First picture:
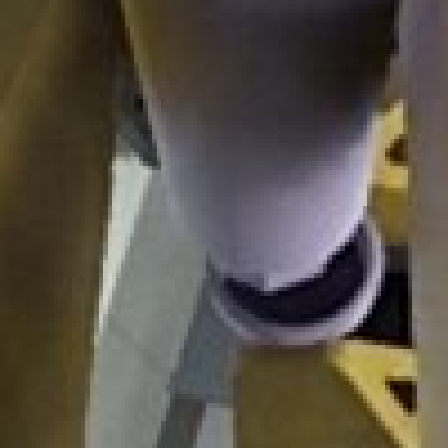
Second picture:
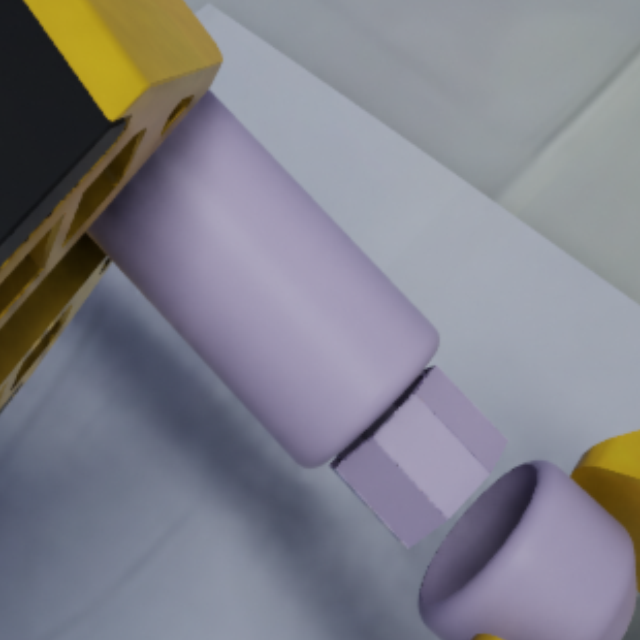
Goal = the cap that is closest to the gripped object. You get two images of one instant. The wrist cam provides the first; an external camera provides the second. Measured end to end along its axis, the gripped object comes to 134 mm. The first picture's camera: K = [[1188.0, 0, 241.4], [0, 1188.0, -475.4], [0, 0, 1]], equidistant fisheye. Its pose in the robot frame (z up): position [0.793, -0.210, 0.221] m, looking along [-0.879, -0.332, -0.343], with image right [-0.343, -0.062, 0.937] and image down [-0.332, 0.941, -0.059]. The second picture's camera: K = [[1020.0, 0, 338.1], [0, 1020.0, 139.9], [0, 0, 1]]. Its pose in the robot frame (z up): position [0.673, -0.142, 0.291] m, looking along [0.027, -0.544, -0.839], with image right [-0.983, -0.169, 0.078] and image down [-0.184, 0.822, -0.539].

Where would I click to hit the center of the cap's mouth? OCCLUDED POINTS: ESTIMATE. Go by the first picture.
[293, 255]
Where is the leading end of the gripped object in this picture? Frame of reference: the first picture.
[269, 225]
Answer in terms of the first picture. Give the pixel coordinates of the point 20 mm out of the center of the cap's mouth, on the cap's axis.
[295, 218]
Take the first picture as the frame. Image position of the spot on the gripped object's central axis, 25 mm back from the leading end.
[267, 151]
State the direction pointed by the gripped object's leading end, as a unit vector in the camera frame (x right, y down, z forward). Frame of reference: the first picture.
[0.03, 0.79, 0.61]
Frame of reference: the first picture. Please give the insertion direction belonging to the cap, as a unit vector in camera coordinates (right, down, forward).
[0.03, 0.73, 0.68]
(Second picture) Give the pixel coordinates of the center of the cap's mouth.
[479, 532]
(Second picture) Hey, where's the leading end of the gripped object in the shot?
[453, 492]
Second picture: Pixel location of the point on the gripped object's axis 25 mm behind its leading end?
[298, 325]
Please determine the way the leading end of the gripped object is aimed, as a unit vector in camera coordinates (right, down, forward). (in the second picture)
[0.69, 0.72, -0.12]
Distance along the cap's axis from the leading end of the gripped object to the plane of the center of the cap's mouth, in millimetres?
4 mm
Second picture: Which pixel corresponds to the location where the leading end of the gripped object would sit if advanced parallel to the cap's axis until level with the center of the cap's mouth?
[479, 516]
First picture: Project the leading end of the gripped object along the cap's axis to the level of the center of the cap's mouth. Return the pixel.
[269, 232]
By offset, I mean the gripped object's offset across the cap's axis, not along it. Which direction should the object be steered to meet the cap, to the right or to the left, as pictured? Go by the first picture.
It should be steered to the right.
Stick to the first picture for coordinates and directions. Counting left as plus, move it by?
-3 mm
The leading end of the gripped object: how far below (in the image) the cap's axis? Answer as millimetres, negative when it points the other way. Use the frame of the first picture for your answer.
-3
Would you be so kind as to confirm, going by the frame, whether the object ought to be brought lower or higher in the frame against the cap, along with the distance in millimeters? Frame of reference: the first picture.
Lower, 3 mm
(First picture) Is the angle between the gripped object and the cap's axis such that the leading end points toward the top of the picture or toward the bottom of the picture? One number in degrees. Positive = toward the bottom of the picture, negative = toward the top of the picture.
+4.8
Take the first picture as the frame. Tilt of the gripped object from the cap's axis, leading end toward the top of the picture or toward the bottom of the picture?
Down
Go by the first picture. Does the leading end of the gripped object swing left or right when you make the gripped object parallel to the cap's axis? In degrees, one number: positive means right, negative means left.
+0.2
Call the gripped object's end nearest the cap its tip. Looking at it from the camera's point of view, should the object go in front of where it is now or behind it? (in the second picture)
front
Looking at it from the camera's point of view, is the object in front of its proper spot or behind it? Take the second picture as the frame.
behind
